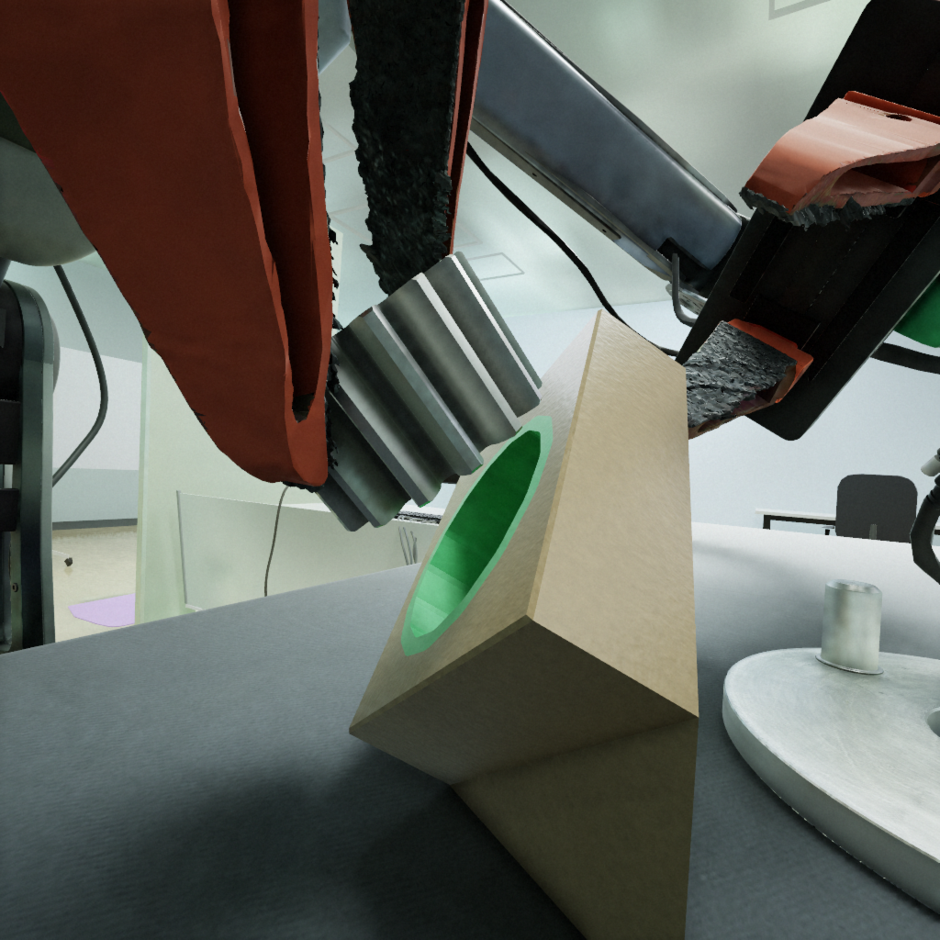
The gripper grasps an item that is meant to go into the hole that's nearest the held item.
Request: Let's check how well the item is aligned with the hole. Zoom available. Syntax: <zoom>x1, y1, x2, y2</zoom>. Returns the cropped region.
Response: <zoom>270, 310, 790, 830</zoom>
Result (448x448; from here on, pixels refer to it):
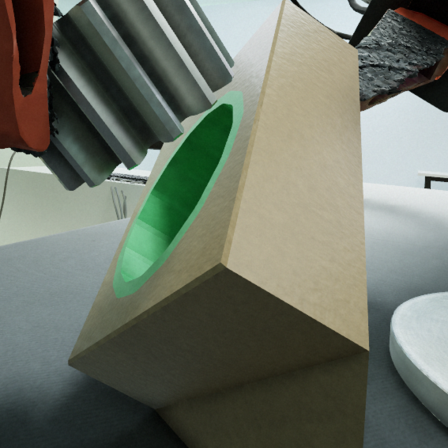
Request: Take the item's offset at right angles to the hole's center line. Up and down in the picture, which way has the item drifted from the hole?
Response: Up
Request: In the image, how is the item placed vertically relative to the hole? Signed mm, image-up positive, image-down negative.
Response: +8.9 mm
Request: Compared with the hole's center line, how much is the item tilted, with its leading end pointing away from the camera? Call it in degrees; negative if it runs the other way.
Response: +11
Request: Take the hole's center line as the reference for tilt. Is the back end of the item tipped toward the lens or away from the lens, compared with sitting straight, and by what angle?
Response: Toward the lens, 11°
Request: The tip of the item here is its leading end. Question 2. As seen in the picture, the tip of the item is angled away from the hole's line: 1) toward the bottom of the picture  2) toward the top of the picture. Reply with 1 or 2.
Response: 1
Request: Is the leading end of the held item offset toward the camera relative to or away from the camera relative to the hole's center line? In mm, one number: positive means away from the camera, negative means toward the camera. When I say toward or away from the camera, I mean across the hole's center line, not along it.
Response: -4.8
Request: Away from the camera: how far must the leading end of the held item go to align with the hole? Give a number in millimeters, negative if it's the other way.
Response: +4.8
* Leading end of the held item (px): (146, 121)
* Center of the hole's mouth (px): (174, 187)
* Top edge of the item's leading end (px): (224, 60)
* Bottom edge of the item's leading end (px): (62, 187)
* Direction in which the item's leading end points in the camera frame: [0.55, 0.77, 0.31]
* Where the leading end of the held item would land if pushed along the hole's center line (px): (200, 154)
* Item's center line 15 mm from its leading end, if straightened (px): (83, 81)
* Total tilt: 24 degrees
